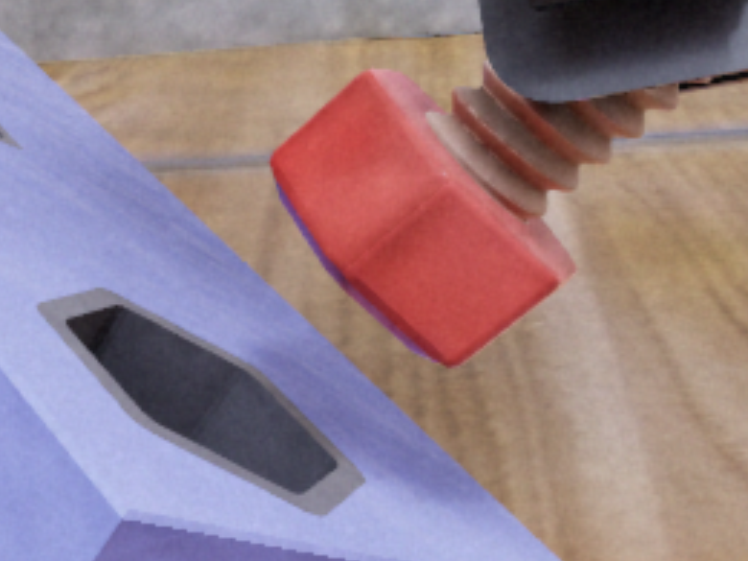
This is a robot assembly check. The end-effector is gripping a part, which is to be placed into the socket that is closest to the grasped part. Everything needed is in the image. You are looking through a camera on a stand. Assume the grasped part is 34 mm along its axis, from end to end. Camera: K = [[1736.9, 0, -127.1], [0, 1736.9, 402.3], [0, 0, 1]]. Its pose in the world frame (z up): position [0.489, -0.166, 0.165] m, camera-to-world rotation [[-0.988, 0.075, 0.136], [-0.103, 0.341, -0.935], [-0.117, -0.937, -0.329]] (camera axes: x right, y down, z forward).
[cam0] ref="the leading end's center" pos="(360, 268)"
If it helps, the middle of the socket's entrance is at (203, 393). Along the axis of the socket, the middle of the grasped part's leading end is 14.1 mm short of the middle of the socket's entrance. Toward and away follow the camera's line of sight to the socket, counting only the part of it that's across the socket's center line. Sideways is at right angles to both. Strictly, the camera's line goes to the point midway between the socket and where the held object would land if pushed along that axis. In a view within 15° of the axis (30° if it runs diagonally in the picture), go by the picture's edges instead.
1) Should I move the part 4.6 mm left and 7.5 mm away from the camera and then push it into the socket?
Not yet. That move goes the wrong way. Tilt the part's back end 14.4° left and 2.0° away from the camera, pivoting on its leading end. Move the part 4.6 mm left and 7.5 mm towards the camera. Then guide it straight in.

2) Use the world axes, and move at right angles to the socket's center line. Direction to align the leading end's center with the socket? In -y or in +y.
+y

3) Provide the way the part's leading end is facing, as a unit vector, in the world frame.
[0.75, -0.14, -0.65]

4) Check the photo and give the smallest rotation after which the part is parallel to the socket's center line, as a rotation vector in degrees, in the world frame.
[5, 13, 3]
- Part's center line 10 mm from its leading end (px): (457, 187)
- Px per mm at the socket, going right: 12.3
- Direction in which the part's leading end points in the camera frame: [-0.65, 0.62, 0.45]
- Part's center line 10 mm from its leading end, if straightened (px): (432, 166)
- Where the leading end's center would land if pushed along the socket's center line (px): (264, 404)
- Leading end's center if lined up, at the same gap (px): (301, 252)
